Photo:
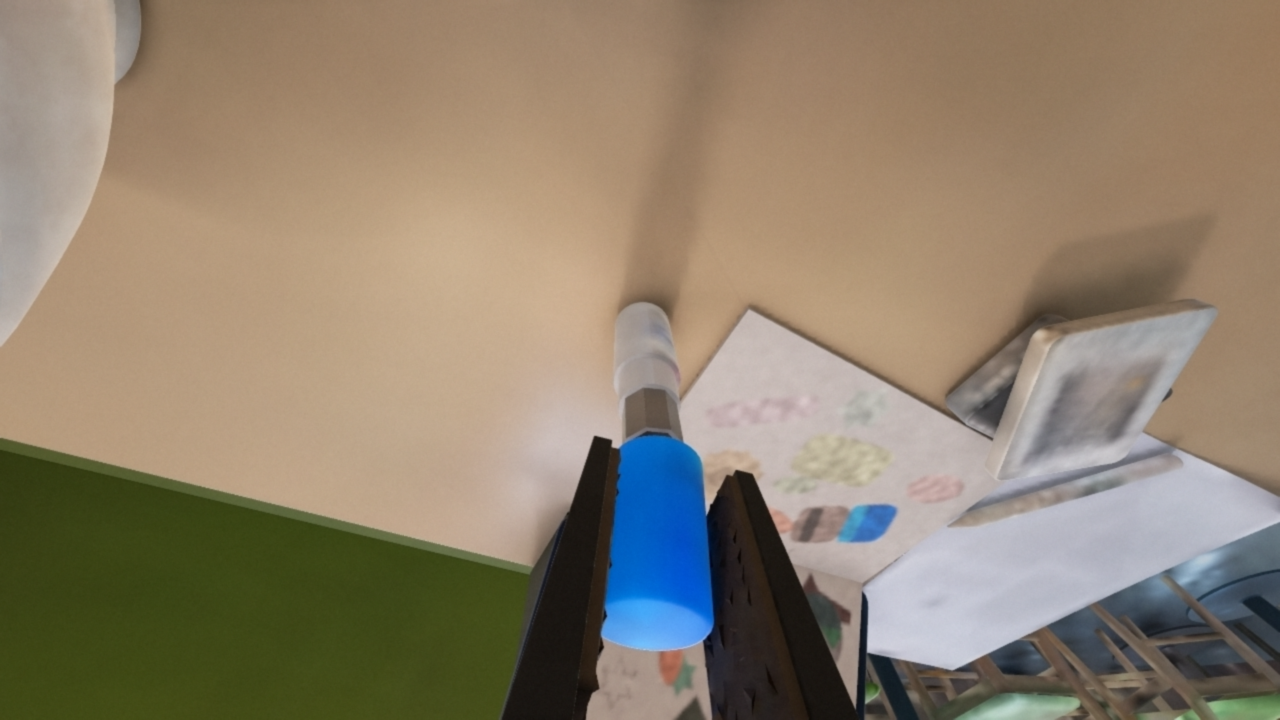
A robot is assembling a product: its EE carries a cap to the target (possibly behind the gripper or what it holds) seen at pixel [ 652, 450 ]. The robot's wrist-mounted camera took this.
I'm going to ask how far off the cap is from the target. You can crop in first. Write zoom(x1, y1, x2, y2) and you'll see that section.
zoom(460, 250, 820, 610)
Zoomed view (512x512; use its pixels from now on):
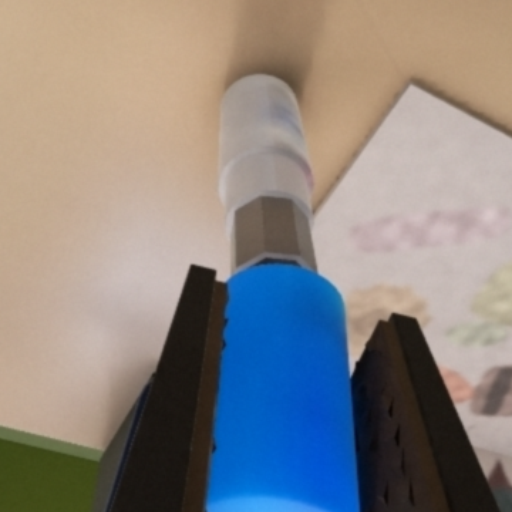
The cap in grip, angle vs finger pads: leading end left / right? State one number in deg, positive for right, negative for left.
0
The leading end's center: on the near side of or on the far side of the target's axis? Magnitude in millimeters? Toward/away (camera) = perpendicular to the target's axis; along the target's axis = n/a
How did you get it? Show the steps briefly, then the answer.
Leading end at (279, 309), target at (274, 284)
Gap along the axis ≈ 13.3 mm
Pushed straight on, it lands at (274, 259)
Its miss has a component of 25.6 px to the near side
Scale that way ≈ 3.51 px/mm
Offset = 25.6 / 3.51 = 7.3 mm
Final answer: near side, 7.3 mm
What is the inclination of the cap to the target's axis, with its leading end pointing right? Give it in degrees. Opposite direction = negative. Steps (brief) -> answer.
Leading end at (279, 309)
30 mm back along its center line: (271, 479)
If it were straight, that would be at (294, 474)
The difference has a component of 23.9 px left
At about 7.15 px/mm, that's 23.9 / 7.15 = 3.3 mm
Its back end leans asin(3.3 / 30) = 6° that way, so its leading end points right
Final answer: 6
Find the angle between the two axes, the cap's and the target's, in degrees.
7 degrees
